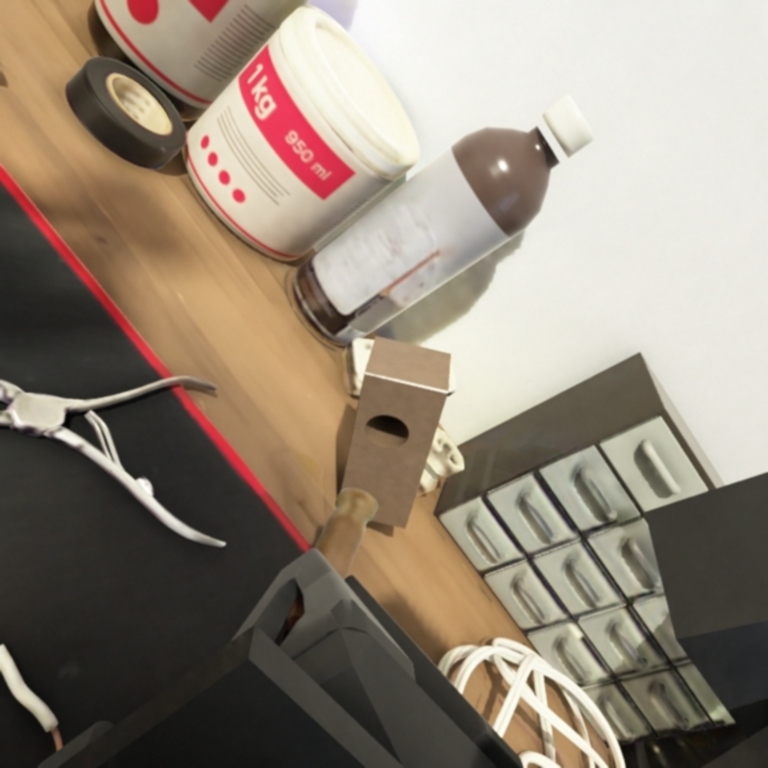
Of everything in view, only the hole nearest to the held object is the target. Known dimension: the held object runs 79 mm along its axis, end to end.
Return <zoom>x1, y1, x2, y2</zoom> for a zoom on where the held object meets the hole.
<zoom>240, 330, 530, 620</zoom>
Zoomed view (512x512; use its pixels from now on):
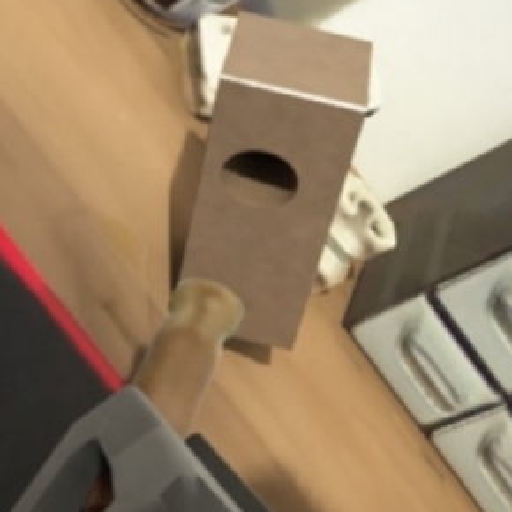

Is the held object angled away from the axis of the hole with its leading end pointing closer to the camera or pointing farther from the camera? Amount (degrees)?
Closer, 4°

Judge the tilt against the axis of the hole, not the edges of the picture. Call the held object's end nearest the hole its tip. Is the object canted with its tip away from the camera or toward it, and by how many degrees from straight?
Tip toward the camera, 4°

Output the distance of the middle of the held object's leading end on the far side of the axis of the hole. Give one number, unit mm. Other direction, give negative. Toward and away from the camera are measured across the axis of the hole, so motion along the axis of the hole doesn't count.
-7.2

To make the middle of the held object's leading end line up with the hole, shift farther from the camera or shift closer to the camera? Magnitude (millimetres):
Farther, 7.2 mm

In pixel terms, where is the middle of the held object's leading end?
(210, 298)

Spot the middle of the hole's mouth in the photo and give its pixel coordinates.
(259, 179)

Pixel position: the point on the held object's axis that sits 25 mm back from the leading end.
(169, 395)

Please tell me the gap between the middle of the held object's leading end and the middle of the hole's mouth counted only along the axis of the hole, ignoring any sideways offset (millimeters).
50.9 mm

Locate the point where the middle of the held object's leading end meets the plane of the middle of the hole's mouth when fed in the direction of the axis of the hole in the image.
(245, 154)

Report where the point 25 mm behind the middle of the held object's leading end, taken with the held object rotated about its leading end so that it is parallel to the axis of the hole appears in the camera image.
(187, 394)
